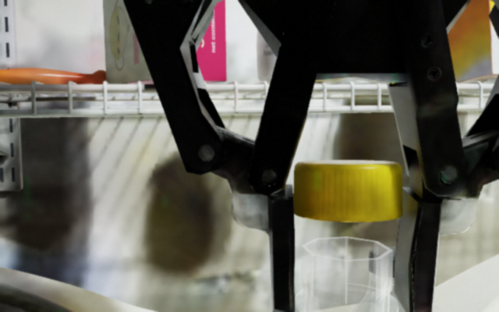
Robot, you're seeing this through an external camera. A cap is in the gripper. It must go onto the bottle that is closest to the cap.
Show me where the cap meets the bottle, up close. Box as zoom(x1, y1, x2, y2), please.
zoom(220, 122, 410, 312)
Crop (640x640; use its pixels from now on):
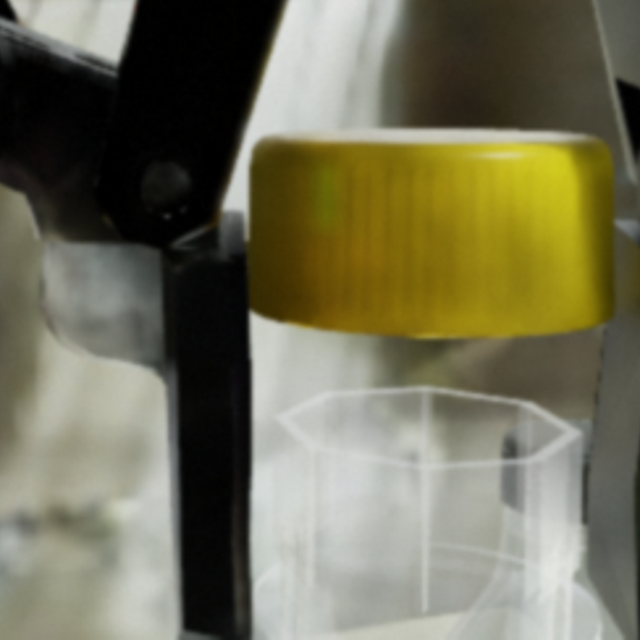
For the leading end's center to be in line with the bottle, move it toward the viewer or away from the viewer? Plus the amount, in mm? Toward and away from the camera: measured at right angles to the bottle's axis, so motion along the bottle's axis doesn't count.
toward, 1 mm
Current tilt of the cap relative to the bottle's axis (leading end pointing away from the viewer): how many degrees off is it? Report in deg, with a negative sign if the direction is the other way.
-3.2
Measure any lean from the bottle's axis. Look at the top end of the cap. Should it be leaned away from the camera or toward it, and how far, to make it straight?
Toward the camera, 3.2 degrees
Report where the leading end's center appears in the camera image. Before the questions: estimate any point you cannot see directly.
[427, 309]
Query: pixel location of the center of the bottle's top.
[425, 423]
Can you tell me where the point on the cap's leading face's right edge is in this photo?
[614, 314]
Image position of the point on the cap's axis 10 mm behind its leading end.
[427, 206]
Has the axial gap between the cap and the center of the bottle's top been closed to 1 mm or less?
no
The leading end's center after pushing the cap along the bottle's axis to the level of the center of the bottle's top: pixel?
[425, 421]
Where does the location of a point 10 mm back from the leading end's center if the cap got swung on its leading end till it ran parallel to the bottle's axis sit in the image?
[428, 207]
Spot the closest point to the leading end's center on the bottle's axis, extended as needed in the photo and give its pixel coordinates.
[427, 311]
